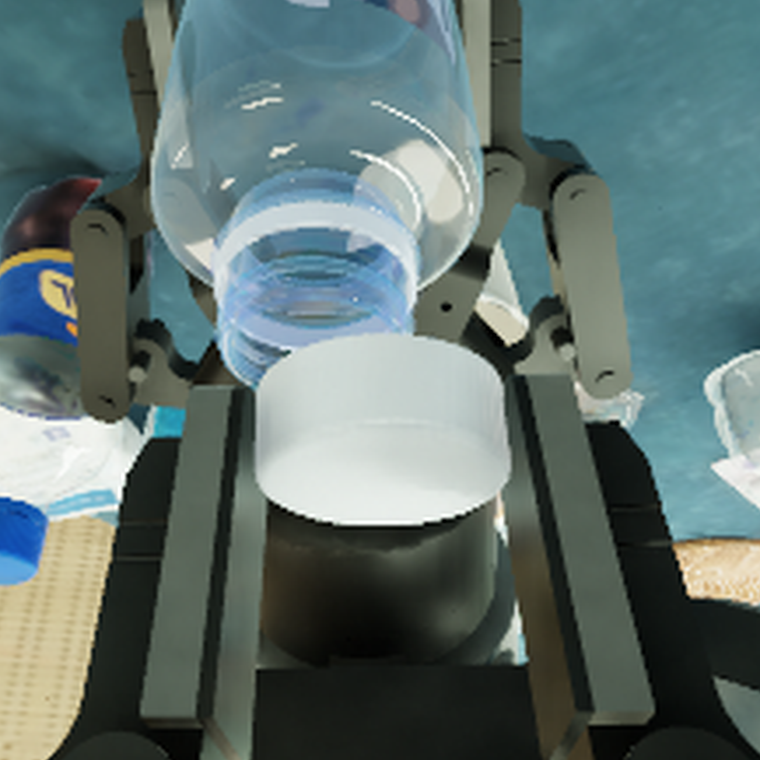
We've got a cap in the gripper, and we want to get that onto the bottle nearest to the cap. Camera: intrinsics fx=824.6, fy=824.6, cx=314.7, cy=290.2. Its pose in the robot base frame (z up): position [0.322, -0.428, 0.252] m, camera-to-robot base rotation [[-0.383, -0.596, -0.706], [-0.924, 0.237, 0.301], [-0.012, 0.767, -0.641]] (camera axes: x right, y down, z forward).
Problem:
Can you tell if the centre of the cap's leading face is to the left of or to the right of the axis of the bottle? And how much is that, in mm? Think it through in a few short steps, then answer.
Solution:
Leading end at (378, 397), bottle at (314, 353)
Gap along the axis ≈ 11.9 mm
Pushed straight on, it lands at (375, 324)
Its miss has a component of 61.0 px to the right
Scale that way ≈ 7.03 px/mm
Offset = 61.0 / 7.03 = 8.7 mm
Final answer: right, 8.7 mm

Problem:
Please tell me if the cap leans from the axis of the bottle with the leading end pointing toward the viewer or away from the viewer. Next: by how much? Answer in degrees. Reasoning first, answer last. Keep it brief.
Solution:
If it were straight, the cap would be seen about 58° from end-on
It's seen about 62° from end-on
Its rear end leans 62 - 58 = 4° away from the viewer, so its leading end points toward the viewer
Final answer: toward, 4°

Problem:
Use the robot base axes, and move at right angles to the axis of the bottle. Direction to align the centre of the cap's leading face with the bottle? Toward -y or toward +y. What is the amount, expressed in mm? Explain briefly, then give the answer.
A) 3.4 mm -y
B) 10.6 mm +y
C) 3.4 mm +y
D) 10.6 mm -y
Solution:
Move to the right ≈ -8.7 mm, along [-0.35, -0.94, 0.00]
Move away from the viewer ≈ 6.8 mm, along [-0.94, 0.35, 0.00]
y: -8.7 × -0.94 + 6.8 × 0.35 = 10.6 mm
Final answer: B

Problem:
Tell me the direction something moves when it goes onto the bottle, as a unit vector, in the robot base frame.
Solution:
[0.00, 0.00, -1.00]

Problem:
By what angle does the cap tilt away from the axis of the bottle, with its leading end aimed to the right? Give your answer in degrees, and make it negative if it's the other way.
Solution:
0

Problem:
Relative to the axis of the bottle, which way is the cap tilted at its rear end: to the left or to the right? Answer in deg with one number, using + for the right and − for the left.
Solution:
0

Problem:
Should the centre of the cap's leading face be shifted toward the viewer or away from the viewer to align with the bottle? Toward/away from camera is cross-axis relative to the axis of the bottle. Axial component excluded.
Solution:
away

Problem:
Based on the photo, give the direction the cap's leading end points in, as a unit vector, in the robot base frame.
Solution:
[0.07, -0.03, -1.00]

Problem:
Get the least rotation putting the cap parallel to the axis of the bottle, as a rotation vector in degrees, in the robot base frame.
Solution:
[2, 4, 0]

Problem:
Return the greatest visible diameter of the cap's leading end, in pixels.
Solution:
245 px

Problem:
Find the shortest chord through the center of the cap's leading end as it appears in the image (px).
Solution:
116 px

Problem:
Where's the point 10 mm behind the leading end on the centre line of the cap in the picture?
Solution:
(381, 470)

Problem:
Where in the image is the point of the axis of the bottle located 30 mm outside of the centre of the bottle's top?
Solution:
(311, 553)

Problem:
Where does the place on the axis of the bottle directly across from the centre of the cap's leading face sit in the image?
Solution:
(313, 424)
